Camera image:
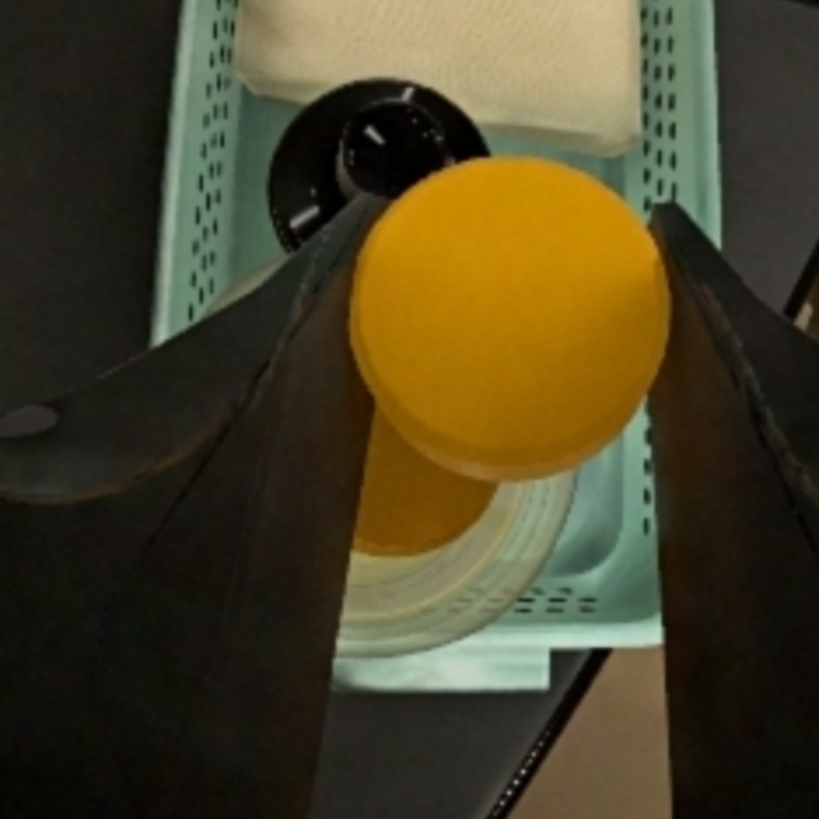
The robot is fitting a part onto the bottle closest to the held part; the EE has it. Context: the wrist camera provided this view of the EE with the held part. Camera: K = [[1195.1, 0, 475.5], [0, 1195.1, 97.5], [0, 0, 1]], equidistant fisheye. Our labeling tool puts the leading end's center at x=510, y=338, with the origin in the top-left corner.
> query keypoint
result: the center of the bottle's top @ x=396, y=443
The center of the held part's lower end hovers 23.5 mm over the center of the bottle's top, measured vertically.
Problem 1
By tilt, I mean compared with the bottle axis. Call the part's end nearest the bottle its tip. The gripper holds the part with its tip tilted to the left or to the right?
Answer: The tip is tilted to the right.
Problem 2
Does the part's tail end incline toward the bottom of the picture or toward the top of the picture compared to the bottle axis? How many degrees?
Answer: up, 8°
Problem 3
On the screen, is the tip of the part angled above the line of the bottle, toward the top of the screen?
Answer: No
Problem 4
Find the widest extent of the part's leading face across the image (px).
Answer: 292 px
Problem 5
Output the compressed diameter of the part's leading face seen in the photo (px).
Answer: 279 px
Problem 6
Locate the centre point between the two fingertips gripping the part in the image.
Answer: x=516, y=187
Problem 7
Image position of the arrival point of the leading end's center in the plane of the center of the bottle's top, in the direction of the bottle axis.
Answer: x=481, y=356
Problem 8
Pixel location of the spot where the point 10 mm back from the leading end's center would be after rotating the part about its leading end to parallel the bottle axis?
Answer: x=526, y=327
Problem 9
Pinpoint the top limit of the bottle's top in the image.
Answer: x=397, y=339
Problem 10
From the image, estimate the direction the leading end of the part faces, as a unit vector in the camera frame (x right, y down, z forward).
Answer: [0.04, 0.43, 0.90]
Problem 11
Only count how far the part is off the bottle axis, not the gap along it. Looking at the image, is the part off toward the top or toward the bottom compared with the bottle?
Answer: It's off toward the top of the image.
